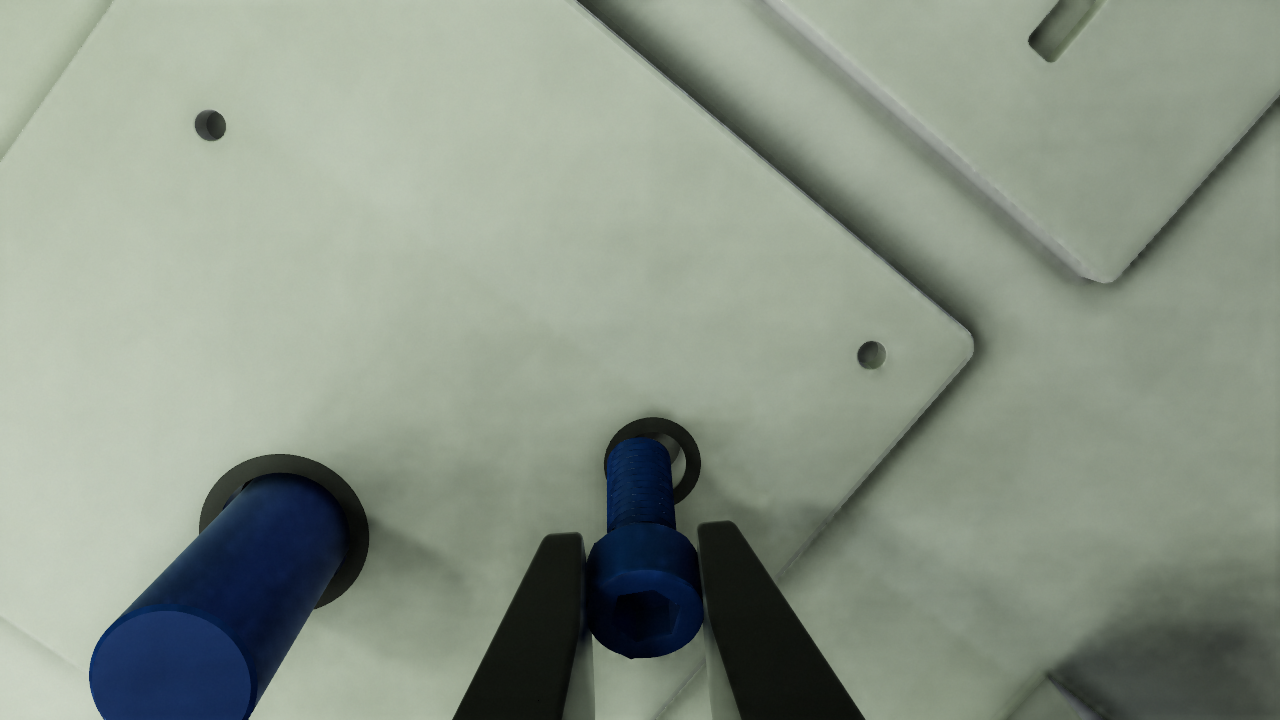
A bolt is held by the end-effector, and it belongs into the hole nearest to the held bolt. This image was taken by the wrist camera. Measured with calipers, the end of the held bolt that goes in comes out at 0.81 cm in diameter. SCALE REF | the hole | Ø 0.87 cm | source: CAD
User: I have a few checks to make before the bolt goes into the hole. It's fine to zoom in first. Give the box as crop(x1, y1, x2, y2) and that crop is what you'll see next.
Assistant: crop(380, 310, 720, 650)
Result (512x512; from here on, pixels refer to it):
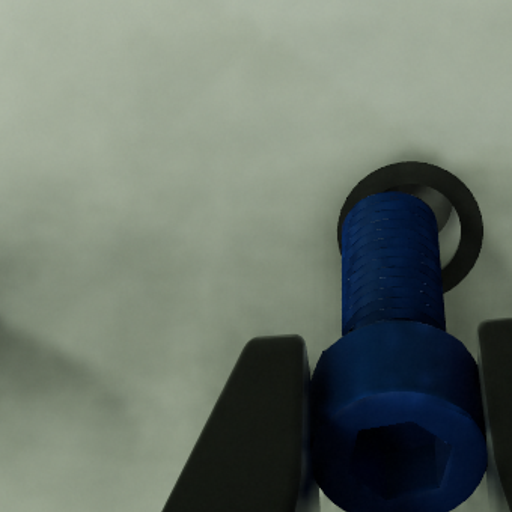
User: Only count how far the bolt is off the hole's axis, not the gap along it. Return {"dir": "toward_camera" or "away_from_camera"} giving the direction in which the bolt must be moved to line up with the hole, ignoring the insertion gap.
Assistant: {"dir": "away_from_camera"}
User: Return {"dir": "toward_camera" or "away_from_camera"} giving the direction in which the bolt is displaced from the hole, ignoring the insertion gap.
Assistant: {"dir": "toward_camera"}
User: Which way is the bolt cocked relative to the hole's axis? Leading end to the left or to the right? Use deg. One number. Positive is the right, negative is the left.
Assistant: 3
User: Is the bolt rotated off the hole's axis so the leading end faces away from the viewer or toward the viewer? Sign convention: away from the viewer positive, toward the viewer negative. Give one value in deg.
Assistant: -18
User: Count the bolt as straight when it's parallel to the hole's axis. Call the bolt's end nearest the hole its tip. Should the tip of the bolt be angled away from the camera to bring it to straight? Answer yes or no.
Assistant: yes
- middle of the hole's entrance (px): (410, 232)
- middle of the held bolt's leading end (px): (389, 227)
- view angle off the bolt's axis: 35°
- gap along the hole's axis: 4.8 mm
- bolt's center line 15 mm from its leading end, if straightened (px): (396, 284)
